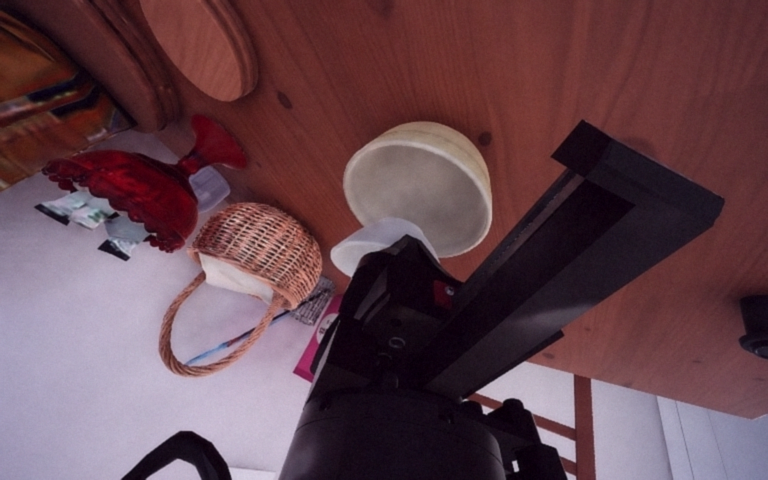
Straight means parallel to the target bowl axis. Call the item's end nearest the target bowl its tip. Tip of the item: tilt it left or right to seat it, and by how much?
Right by 8°
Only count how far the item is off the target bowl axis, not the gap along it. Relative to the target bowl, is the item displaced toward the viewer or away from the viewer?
Away from the viewer
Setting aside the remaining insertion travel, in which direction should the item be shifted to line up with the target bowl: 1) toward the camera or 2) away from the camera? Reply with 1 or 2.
1
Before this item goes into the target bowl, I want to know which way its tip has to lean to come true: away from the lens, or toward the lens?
Away from the lens
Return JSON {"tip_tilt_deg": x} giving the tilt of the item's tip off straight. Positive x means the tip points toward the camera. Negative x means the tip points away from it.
{"tip_tilt_deg": 4}
